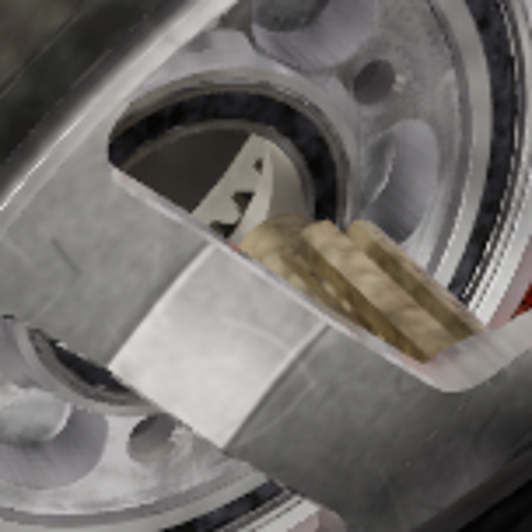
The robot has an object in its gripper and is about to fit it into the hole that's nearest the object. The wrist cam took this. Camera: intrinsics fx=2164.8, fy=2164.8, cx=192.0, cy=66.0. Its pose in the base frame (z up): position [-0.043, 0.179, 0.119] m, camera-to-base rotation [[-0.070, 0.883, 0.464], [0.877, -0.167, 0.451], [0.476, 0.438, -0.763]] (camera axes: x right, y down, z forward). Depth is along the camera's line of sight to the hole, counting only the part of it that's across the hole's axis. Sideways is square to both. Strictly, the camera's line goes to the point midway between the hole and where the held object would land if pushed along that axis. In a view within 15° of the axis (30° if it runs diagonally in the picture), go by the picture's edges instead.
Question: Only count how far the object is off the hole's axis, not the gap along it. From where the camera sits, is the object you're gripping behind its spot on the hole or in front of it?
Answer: Behind
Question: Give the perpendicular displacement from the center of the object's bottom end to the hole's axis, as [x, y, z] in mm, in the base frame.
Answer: [-0.6, -4.4, 0.0]
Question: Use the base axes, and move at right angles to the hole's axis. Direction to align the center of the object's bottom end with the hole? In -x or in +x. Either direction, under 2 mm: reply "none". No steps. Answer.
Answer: none
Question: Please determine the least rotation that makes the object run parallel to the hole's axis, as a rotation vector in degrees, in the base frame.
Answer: [1, 0, 0]
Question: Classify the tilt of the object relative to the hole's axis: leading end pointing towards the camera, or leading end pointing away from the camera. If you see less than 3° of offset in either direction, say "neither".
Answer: neither
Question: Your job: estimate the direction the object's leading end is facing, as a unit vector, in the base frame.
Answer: [-0.01, -0.01, -1.00]
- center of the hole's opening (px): (192,247)
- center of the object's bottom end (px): (275,258)
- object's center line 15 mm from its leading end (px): (423,404)
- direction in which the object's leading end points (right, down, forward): [-0.49, -0.44, 0.75]
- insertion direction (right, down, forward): [-0.48, -0.44, 0.76]
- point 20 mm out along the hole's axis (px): (383,448)
